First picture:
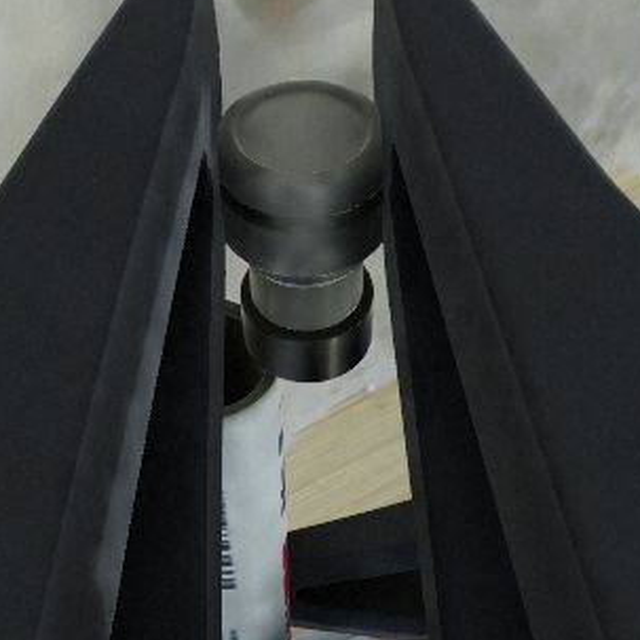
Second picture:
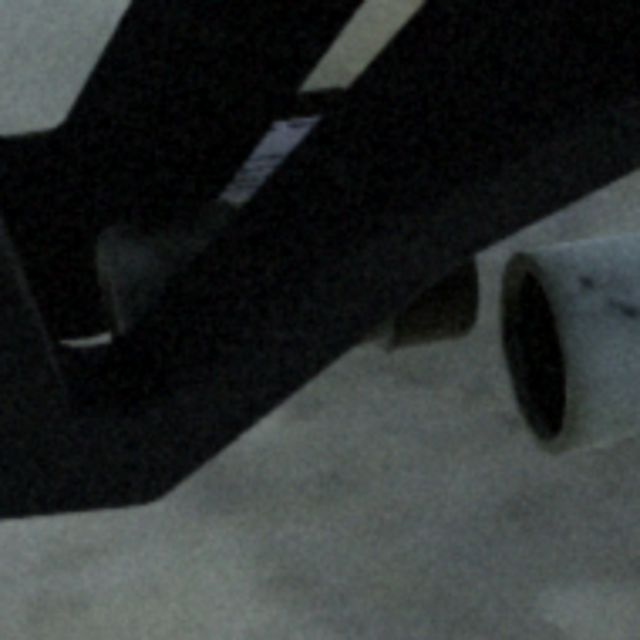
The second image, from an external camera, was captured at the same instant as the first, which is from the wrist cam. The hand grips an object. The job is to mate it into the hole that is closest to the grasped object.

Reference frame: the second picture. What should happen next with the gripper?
Shift the object 8 mm down in the image and 6 mm toward the camera. Then guide it straight in.
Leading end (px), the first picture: [308, 334]
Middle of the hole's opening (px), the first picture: [202, 355]
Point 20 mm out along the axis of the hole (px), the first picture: [185, 201]
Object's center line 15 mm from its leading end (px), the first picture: [304, 217]
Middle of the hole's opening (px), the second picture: [533, 355]
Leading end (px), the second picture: [453, 258]
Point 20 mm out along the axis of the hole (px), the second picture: [254, 407]
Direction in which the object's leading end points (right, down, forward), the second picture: [0.94, -0.23, 0.25]
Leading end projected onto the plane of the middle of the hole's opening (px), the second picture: [490, 252]
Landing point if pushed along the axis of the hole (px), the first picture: [308, 353]
